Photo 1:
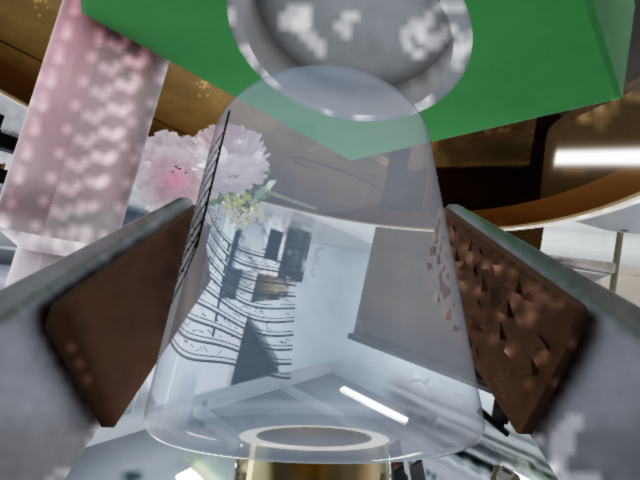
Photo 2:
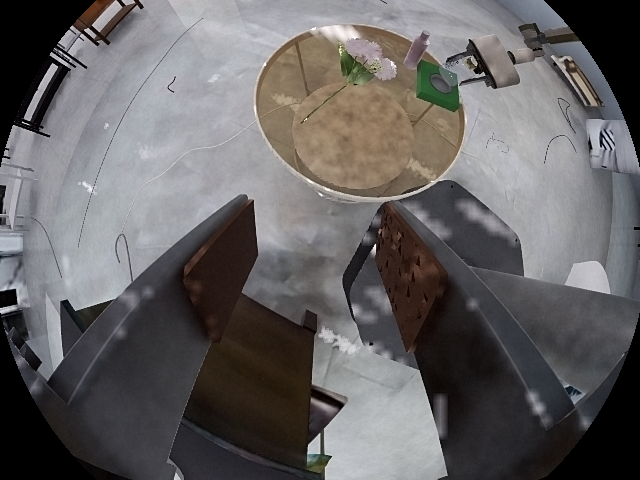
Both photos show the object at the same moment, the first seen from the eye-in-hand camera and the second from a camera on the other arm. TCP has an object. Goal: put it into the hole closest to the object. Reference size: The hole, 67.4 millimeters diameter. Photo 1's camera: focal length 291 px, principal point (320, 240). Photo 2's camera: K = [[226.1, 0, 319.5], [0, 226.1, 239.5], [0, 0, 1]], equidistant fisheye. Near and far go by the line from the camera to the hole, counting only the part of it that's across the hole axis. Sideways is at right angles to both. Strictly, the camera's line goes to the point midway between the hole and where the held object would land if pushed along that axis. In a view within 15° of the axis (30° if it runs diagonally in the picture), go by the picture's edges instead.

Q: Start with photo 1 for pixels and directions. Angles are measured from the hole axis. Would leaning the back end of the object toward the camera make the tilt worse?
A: Yes
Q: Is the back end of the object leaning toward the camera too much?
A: Yes
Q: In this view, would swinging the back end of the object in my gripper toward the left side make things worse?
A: No
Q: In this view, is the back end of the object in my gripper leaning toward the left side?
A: No
